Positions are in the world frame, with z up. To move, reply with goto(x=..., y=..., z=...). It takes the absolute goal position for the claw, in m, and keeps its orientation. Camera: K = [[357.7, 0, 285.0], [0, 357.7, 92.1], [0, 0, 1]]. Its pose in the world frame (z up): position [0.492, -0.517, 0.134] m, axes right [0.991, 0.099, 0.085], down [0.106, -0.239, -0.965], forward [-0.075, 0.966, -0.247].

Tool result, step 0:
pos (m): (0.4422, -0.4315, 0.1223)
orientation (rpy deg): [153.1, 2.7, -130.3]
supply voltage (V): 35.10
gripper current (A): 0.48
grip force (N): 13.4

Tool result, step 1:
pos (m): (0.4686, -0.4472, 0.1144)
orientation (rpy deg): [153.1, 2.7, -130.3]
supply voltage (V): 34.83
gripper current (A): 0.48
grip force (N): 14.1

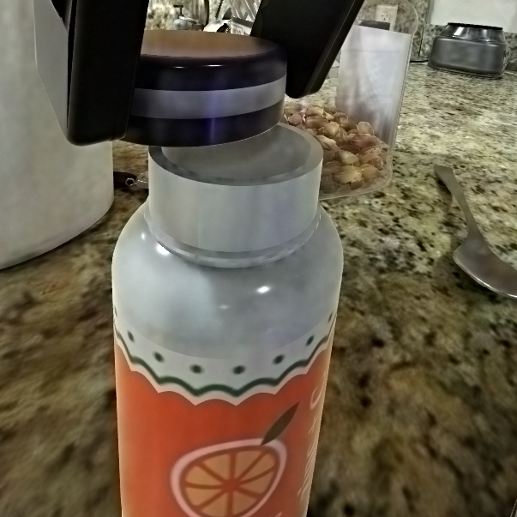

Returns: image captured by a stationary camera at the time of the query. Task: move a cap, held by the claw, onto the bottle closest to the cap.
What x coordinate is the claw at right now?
0.4686
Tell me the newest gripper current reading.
0.48 A
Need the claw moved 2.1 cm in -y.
goto(x=0.4686, y=-0.4682, z=0.1144)
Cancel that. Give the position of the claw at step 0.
(0.4422, -0.4315, 0.1223)
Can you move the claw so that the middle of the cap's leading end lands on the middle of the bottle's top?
goto(x=0.4798, y=-0.4489, z=0.1087)
